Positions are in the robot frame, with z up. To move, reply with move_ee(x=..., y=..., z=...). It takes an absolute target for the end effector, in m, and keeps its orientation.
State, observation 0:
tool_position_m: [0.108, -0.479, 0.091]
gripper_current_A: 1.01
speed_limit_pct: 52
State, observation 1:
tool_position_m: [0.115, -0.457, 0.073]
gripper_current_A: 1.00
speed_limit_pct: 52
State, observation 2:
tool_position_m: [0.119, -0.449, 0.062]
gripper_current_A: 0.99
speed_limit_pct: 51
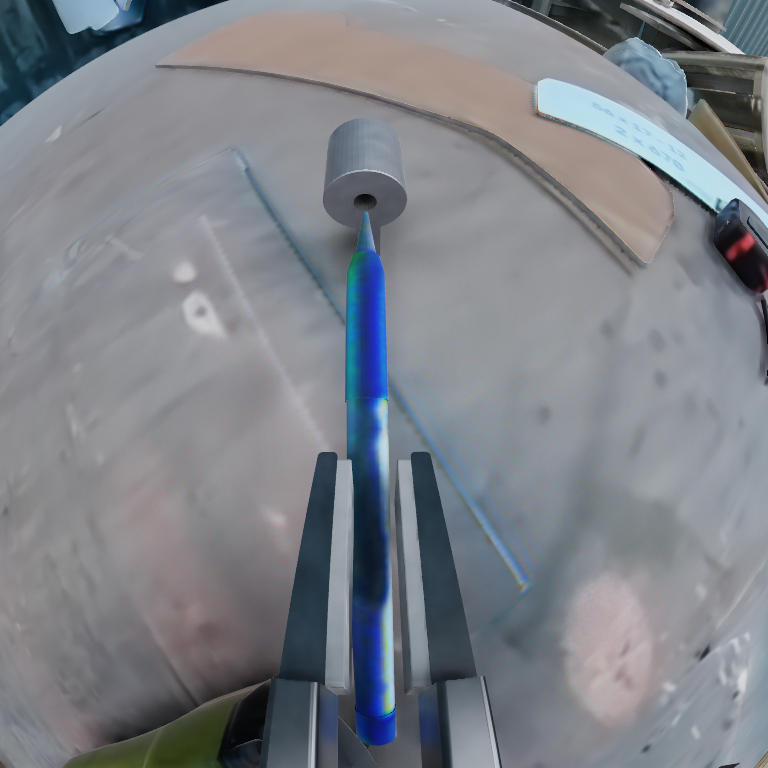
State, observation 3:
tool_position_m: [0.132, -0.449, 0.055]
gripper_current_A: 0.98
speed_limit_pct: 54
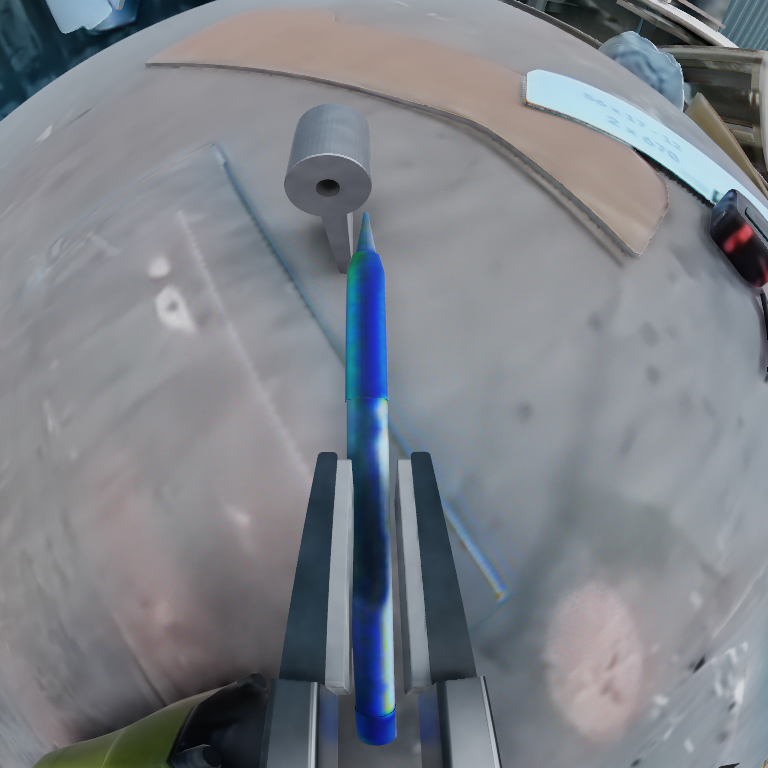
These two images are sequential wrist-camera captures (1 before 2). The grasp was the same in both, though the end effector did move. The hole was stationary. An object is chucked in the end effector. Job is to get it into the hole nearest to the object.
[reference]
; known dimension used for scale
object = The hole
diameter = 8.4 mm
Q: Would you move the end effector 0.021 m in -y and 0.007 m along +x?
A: move_ee(x=0.139, y=-0.470, z=0.055)
